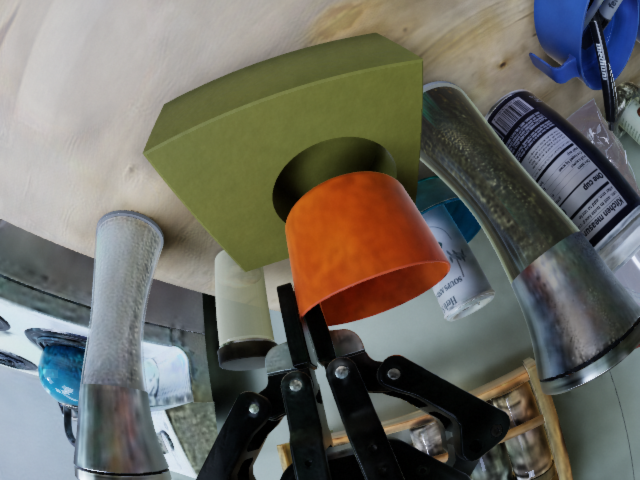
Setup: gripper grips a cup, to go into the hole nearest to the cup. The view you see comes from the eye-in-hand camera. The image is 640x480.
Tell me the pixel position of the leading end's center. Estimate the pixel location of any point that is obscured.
[344, 210]
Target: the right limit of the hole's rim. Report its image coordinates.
[396, 168]
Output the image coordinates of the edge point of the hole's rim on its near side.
[316, 143]
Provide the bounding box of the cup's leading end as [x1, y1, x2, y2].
[287, 169, 398, 241]
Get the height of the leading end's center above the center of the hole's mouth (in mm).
11.5 mm
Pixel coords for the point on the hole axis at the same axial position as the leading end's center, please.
[343, 206]
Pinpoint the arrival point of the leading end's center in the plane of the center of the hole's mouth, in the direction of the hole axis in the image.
[338, 195]
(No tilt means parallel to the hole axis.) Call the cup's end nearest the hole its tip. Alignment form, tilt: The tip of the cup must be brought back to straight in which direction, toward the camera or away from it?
The tip must be brought back 6° away from the camera.
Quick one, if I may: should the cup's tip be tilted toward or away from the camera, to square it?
Away
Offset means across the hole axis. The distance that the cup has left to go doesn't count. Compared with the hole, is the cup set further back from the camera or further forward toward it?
Further back
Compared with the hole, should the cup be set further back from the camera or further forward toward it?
Further forward
